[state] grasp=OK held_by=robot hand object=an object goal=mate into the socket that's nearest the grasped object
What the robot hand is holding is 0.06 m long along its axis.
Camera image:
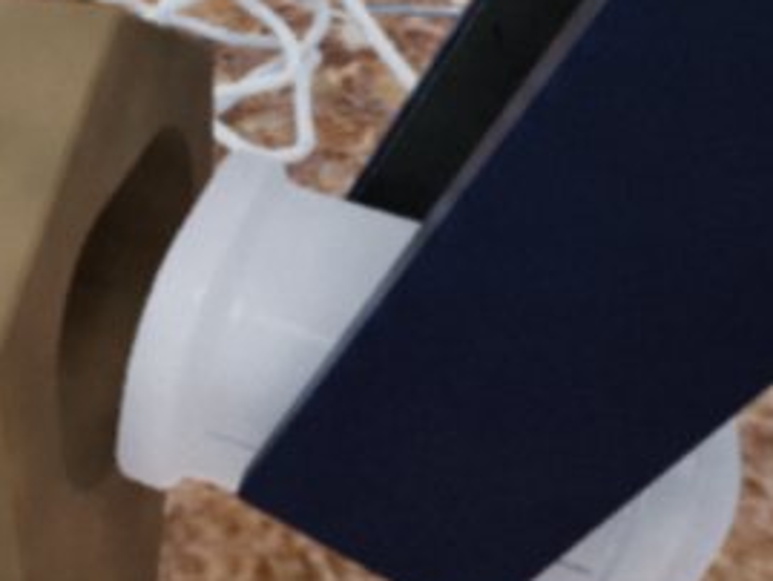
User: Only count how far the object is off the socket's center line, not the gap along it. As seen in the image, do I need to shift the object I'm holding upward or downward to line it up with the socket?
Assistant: downward
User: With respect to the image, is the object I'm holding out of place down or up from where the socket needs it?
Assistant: up
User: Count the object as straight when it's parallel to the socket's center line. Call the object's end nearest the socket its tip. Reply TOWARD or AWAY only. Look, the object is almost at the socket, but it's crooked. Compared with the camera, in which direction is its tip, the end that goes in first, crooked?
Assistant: TOWARD
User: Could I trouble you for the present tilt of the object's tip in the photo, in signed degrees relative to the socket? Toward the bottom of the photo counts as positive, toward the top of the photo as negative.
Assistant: -7°
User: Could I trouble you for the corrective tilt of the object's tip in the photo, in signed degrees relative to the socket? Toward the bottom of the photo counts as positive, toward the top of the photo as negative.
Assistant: +7°
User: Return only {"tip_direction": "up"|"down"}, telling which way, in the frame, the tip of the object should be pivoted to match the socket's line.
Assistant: {"tip_direction": "down"}
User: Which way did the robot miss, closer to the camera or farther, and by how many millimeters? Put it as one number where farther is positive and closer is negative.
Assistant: +4 mm
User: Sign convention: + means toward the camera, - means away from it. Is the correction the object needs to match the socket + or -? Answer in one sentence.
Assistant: The correction is +.
